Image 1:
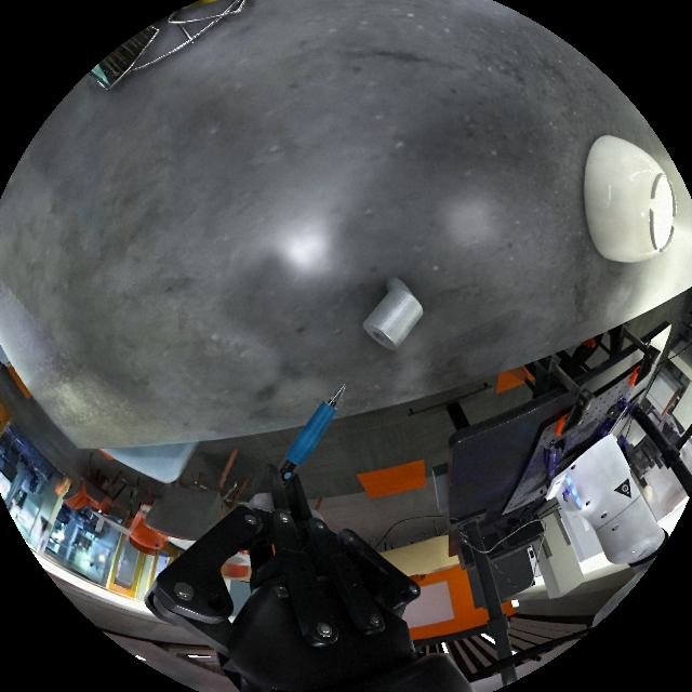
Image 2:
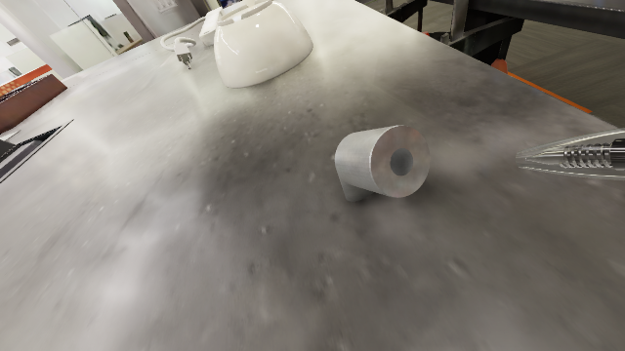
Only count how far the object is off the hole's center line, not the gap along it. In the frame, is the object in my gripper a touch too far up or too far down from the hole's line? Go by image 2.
up
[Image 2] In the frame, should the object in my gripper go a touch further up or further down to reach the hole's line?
down
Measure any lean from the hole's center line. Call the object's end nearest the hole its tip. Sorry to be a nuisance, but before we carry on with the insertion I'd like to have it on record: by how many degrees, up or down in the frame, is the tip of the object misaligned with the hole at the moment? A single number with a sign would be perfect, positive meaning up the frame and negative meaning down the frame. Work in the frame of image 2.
-5°
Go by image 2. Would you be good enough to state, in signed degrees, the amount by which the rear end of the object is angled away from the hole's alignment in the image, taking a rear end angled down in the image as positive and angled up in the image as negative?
-5°
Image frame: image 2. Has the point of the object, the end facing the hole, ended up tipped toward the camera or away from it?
Toward the camera
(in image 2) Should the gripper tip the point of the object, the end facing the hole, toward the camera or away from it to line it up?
Away from it
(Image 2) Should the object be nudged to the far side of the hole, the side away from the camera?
Yes
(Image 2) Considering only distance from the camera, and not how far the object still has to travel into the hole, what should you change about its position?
Move it farther from the camera
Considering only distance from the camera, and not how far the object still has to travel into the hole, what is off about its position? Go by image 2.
It is too close to the camera
